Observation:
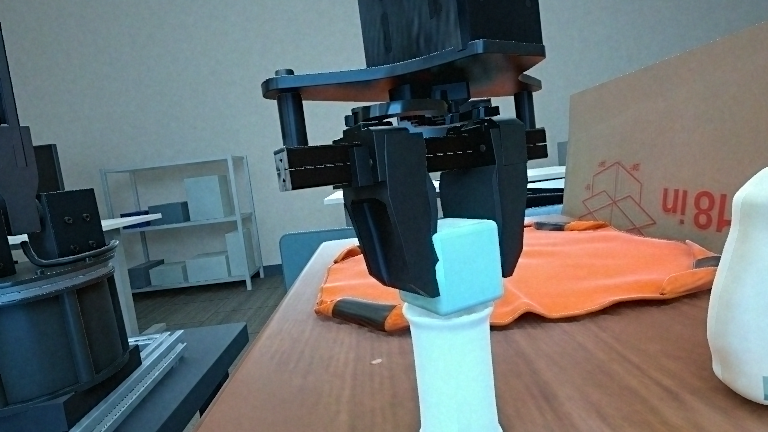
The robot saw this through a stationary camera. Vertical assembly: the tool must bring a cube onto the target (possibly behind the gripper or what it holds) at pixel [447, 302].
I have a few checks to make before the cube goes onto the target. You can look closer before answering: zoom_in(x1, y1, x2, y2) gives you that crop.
zoom_in(380, 200, 560, 380)
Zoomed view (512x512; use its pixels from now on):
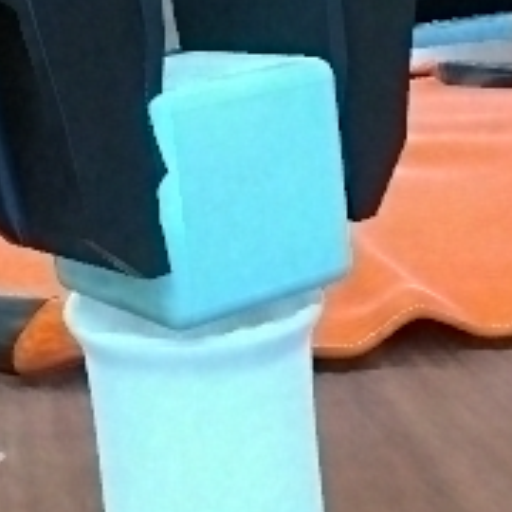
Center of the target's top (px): (190, 292)
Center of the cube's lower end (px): (200, 285)
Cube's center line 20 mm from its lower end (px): (181, 112)
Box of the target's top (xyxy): [63, 254, 324, 339]
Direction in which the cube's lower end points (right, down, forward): [0.12, 0.99, 0.10]
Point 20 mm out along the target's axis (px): (173, 121)
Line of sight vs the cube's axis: 73°
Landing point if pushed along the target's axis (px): (201, 296)
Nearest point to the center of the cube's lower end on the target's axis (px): (189, 282)
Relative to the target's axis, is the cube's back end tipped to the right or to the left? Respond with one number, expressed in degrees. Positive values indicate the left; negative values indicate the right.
0
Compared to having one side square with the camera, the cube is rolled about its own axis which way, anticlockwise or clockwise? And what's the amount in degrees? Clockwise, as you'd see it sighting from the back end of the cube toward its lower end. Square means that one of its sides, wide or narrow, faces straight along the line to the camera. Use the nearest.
Anticlockwise, 35°
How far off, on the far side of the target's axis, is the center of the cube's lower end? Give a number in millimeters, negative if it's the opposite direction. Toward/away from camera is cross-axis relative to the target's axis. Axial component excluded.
-1.5
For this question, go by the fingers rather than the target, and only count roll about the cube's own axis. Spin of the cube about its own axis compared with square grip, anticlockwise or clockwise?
Clockwise
